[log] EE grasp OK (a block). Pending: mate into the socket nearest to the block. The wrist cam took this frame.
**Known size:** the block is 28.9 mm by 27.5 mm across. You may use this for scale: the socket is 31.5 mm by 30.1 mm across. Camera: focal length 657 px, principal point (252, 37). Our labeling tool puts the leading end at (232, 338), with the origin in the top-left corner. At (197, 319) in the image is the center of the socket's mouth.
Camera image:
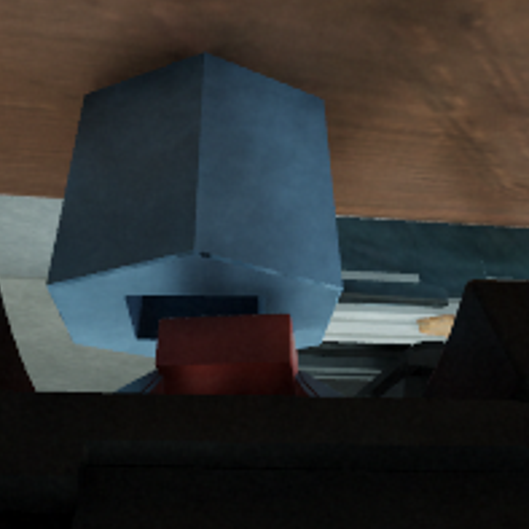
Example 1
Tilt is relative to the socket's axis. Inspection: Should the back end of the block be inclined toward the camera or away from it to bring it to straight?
The back end should be inclined 2.8° away from the camera.
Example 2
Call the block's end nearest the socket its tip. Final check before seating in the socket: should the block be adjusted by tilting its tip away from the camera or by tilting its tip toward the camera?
It should be adjusted by tilting its tip 2.8° toward the camera.
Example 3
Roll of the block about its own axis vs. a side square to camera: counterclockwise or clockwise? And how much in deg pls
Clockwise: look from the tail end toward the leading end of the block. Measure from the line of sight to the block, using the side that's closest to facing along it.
8.1° counterclockwise
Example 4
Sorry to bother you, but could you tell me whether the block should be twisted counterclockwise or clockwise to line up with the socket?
Clockwise
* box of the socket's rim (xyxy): [124, 295, 267, 340]
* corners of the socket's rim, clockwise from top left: (124, 295), (267, 296), (259, 340), (135, 339)
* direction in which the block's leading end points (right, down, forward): [0.01, -0.71, 0.71]
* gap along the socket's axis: 4.9 mm
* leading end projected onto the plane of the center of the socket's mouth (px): (232, 316)
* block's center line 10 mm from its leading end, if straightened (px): (231, 385)
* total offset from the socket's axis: 8.6 mm
